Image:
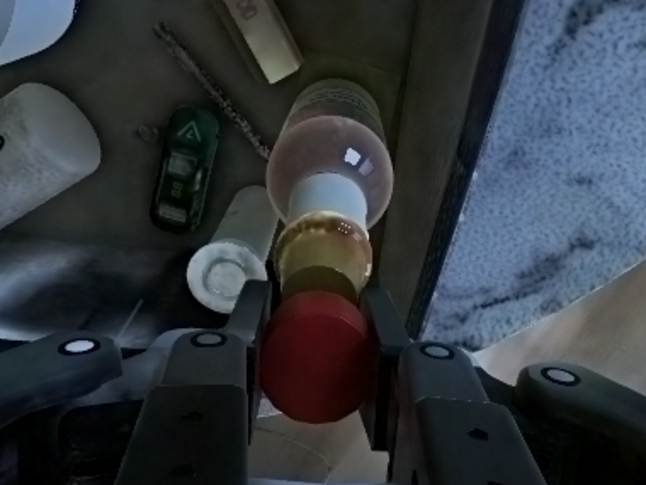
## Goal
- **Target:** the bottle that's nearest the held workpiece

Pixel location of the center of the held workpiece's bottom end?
(317, 340)
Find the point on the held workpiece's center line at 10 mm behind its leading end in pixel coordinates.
(317, 360)
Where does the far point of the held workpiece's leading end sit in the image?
(313, 389)
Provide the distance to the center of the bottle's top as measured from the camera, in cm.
12.6 cm
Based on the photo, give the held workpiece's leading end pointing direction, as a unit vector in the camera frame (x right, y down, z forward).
[-0.03, -0.20, 0.98]
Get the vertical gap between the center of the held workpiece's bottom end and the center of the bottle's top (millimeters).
7.9 mm
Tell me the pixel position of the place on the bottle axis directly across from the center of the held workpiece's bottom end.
(317, 318)
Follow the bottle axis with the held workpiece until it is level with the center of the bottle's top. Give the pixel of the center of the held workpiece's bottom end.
(318, 320)
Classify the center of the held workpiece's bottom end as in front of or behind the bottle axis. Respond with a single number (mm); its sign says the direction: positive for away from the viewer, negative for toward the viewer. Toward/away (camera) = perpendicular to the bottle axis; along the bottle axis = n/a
5.9
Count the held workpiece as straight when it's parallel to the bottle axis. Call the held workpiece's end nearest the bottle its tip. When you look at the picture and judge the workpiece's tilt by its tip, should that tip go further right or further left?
The tip should go further right.
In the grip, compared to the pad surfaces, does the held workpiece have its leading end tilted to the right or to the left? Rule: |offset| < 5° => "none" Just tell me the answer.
none
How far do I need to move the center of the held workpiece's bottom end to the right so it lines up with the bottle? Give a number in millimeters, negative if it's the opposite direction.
-0.5
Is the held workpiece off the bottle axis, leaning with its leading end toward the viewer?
no
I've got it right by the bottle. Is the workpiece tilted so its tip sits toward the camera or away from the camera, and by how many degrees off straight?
Tip away from the camera, 13.0°
